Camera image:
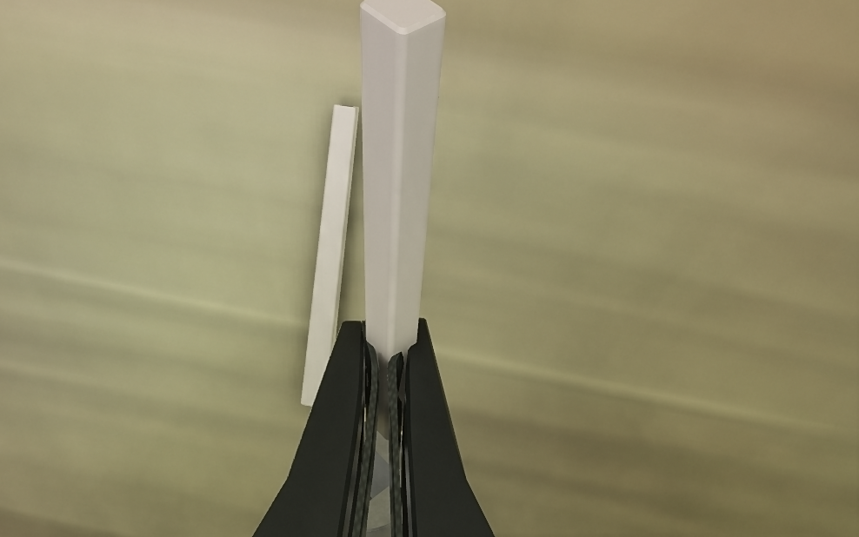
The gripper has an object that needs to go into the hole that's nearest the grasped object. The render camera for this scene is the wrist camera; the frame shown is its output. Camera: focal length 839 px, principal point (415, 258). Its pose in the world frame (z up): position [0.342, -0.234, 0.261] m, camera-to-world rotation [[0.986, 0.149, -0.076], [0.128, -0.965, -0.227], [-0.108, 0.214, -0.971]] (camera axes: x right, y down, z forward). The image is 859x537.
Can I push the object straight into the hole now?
Not yet. Swing the object's tail end 3 degrees farther from the camera, pivoting on its leading end. Move the object 5 mm left and 6 mm farther from the camera. Then guide it straight in.

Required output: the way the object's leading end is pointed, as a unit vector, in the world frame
[0.00, -0.81, -0.59]

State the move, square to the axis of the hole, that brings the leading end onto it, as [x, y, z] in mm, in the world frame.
[-5.9, 2.8, -4.4]

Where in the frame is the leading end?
(388, 422)

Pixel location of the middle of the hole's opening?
(361, 472)

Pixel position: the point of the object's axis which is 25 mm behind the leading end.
(391, 342)

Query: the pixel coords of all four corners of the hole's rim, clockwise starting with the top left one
(323, 468), (364, 439), (400, 477), (358, 509)

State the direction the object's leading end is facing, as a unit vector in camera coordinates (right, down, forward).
[-0.04, 0.66, 0.75]

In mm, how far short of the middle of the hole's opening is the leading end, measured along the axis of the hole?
29 mm

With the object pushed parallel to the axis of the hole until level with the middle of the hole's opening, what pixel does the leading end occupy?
(384, 500)

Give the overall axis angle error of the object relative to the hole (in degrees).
3
